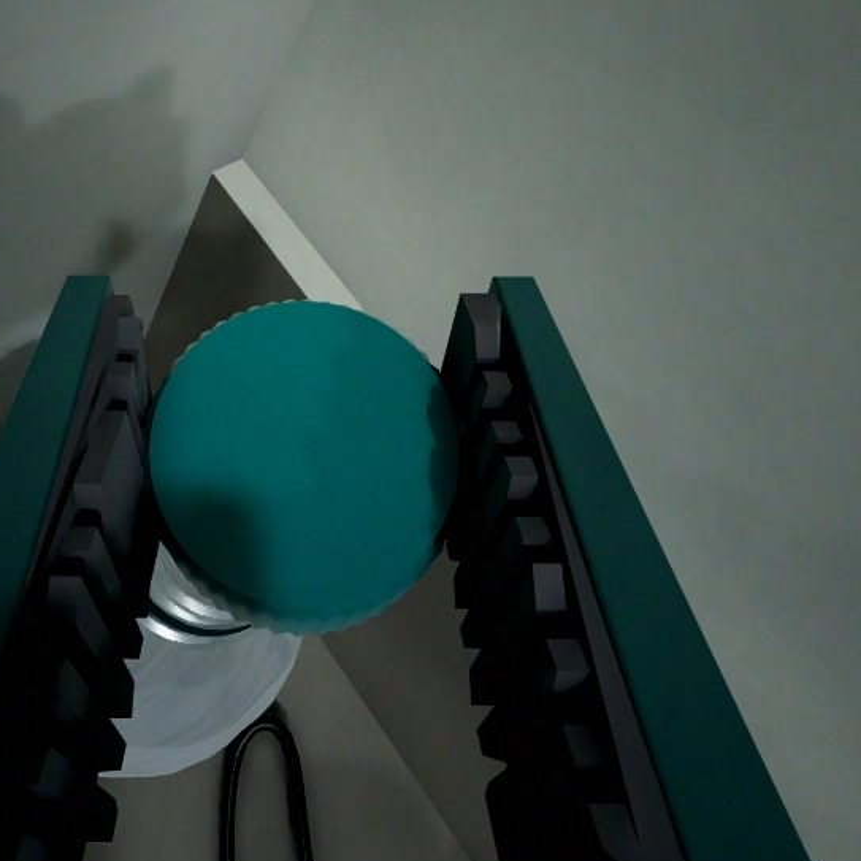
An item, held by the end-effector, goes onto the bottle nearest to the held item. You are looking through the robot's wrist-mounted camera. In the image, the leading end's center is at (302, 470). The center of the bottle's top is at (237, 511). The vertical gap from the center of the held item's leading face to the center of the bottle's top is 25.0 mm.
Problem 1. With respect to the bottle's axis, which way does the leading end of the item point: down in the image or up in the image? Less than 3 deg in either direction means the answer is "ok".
ok
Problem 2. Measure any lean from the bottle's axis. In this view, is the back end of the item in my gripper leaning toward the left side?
Yes
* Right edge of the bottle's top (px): (330, 517)
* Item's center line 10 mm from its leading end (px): (304, 441)
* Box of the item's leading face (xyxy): [156, 340, 447, 637]
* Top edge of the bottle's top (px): (242, 412)
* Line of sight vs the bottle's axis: 18 deg
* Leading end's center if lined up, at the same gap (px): (299, 470)
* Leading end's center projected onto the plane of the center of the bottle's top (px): (240, 511)
